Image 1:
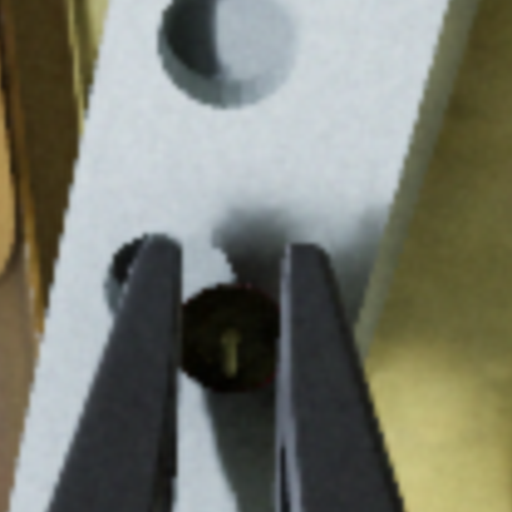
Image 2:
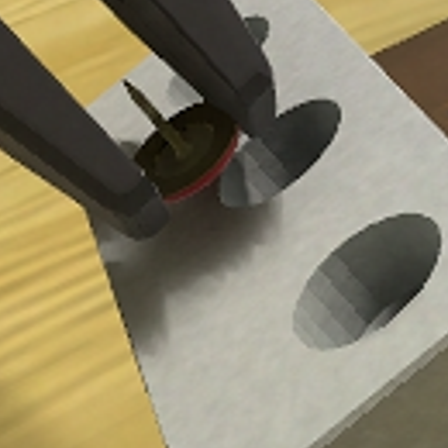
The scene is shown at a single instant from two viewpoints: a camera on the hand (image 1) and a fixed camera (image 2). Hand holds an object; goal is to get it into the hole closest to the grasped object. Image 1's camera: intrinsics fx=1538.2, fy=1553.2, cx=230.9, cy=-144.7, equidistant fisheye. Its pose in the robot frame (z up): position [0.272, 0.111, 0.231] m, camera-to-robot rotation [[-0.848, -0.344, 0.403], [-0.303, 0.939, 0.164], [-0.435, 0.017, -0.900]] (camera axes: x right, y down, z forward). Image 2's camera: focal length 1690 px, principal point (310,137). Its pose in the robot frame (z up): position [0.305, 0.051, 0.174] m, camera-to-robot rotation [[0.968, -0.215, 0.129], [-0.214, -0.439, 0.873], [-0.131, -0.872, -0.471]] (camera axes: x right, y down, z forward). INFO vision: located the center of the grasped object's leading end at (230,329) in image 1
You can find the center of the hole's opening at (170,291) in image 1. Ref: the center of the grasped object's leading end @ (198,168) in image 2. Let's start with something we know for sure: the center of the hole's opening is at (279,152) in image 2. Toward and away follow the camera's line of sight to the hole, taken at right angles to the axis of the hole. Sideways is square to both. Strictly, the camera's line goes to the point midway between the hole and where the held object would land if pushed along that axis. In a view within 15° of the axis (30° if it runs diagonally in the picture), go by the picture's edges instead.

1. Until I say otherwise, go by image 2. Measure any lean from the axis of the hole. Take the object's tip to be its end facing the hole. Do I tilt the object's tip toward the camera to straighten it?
Yes.

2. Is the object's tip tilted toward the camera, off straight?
No.

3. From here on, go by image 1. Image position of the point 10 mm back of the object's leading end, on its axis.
(230,373)

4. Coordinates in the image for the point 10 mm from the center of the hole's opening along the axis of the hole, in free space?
(166,346)

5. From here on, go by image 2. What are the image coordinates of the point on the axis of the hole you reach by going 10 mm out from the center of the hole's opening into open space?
(205,66)

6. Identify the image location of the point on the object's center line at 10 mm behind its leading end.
(129,86)

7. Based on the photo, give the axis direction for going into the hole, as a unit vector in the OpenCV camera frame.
[0.58, 0.69, 0.42]

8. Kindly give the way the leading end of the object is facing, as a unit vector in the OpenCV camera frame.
[0.52, 0.66, 0.55]

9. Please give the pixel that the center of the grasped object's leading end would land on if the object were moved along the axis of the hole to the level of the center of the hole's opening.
(221,193)

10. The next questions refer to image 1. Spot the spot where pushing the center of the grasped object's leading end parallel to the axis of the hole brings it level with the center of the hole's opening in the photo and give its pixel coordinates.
(230,312)
